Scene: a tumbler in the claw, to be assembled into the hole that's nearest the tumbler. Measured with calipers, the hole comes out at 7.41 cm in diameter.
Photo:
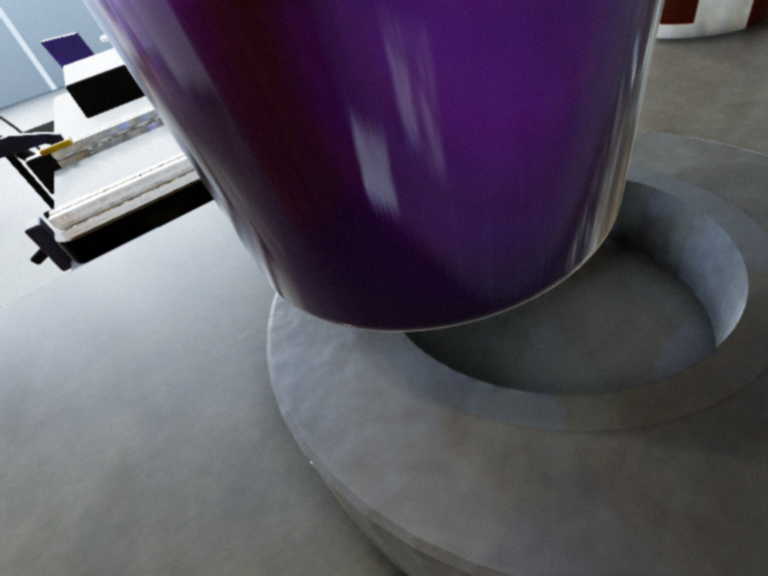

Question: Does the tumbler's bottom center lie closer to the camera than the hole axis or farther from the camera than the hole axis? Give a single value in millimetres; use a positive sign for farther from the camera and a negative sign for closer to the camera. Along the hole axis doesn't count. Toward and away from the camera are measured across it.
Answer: -7
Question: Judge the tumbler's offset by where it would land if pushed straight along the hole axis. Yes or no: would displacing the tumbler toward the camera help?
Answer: No
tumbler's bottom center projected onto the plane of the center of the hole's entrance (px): (439, 281)
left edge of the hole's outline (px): (384, 268)
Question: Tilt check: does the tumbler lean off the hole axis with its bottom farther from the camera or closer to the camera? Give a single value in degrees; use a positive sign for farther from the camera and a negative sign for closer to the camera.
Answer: 1.1
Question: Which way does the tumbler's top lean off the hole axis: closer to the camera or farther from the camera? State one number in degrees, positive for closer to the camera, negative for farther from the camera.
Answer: 1.1
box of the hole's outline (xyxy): [383, 173, 747, 393]
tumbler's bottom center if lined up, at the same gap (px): (543, 177)
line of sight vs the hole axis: 51.0°
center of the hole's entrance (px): (541, 254)
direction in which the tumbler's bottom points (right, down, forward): [0.24, 0.71, 0.66]
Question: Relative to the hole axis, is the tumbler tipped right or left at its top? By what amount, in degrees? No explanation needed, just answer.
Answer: left, 1.0°
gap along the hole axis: 20 mm
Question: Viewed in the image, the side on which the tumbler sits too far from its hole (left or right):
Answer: Left
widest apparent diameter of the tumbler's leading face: 347 px
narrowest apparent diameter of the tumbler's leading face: 196 px
